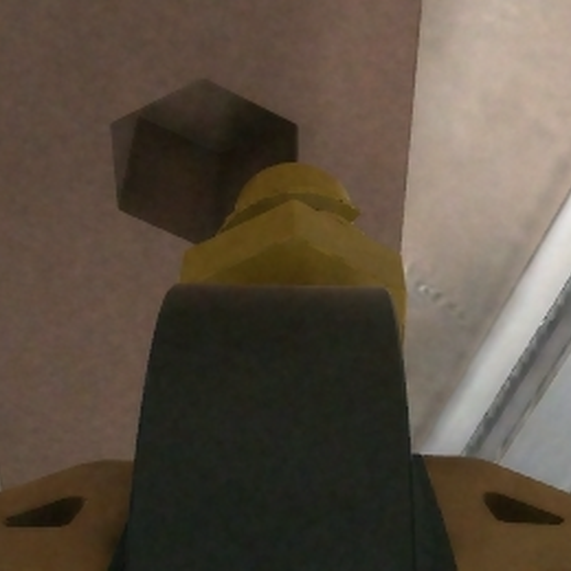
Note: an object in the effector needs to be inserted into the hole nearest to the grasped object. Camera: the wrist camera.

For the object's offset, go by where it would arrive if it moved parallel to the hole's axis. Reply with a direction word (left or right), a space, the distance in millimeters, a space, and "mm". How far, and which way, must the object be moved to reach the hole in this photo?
left 12.0 mm
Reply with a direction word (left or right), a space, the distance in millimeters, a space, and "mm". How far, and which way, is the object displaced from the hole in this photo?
right 12.0 mm
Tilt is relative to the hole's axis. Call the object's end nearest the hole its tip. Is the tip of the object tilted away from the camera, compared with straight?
Yes
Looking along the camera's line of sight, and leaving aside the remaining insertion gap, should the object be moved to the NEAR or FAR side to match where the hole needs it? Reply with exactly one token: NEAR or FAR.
FAR
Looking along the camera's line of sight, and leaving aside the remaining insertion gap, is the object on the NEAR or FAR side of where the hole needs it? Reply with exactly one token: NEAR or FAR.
NEAR
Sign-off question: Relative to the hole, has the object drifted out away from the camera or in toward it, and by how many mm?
In toward the camera, 3.0 mm
